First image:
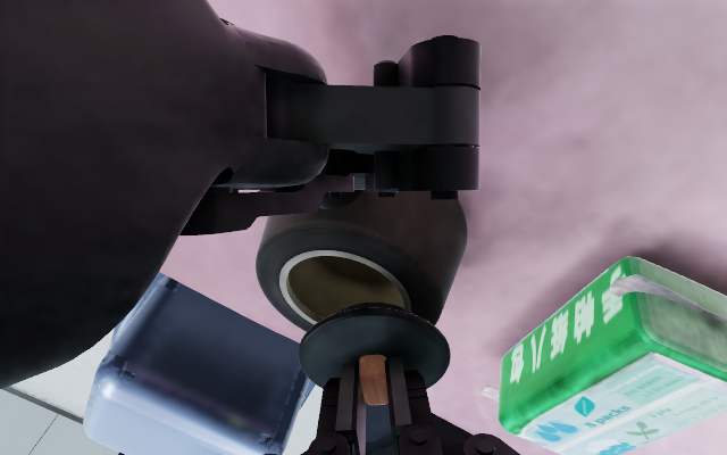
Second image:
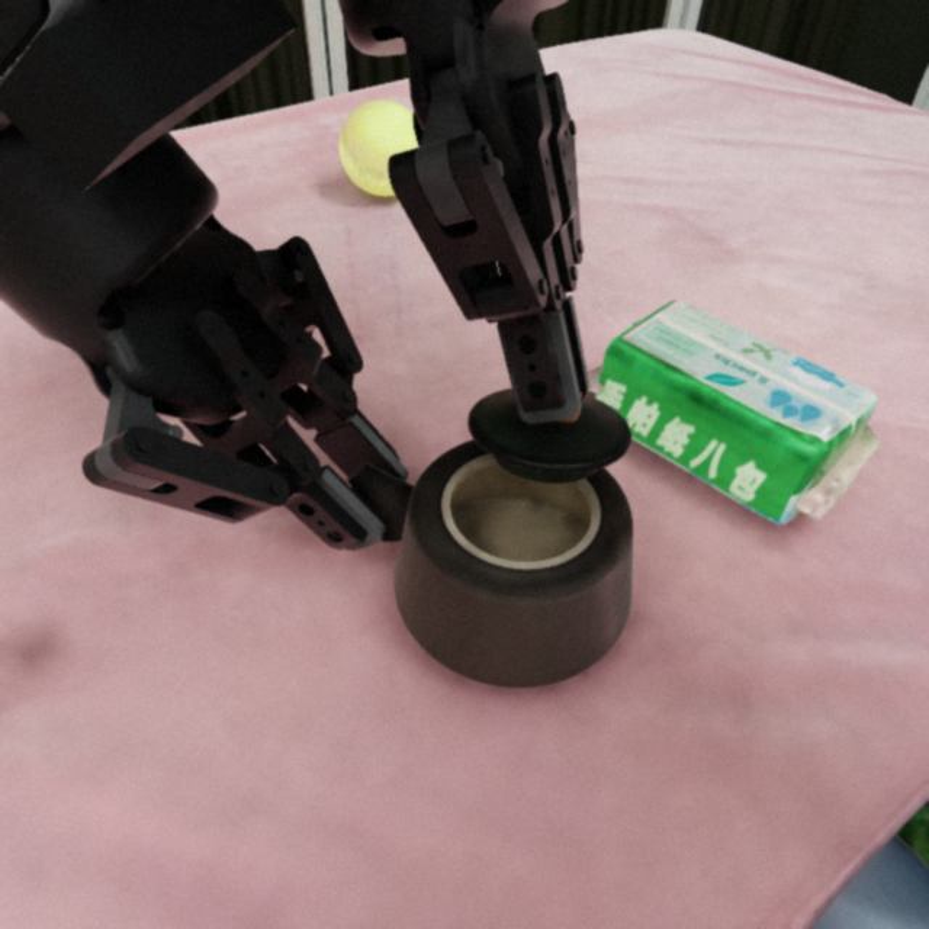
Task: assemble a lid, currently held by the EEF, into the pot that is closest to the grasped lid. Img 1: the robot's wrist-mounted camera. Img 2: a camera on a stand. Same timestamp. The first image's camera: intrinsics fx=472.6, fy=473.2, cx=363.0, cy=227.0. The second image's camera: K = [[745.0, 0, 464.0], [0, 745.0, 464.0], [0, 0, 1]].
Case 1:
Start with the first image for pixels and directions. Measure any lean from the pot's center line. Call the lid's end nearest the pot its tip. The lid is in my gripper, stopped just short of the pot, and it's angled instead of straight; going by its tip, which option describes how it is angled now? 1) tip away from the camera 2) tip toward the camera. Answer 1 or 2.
1

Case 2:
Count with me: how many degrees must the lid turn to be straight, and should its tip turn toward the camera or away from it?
5 degrees, toward the camera.

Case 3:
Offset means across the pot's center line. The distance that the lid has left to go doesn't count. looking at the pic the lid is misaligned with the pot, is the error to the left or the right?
to the right

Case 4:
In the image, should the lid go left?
Yes

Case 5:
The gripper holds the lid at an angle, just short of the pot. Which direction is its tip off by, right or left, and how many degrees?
Left, 12 degrees

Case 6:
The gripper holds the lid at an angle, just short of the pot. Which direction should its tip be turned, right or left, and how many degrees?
Right, 12 degrees
